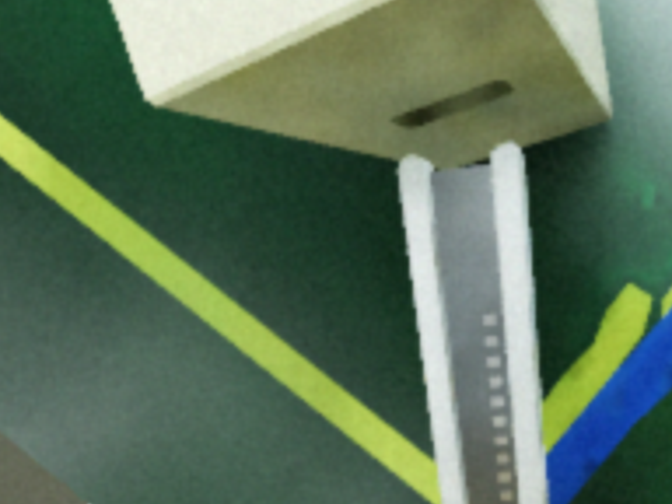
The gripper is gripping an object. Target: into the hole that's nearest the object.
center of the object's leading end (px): [460, 151]
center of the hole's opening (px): [452, 105]
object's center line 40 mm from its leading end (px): [490, 453]
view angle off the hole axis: 76°
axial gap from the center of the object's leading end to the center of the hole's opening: 6.4 mm
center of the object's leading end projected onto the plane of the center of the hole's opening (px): [448, 95]
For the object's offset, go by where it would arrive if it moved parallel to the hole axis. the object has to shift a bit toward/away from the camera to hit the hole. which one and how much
away, 5.0 mm
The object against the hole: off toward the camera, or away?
toward the camera
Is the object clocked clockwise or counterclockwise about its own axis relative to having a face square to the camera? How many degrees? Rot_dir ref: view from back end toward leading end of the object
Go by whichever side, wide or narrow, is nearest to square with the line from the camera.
counterclockwise, 9°
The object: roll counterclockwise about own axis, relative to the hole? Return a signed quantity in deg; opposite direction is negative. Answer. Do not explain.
-10
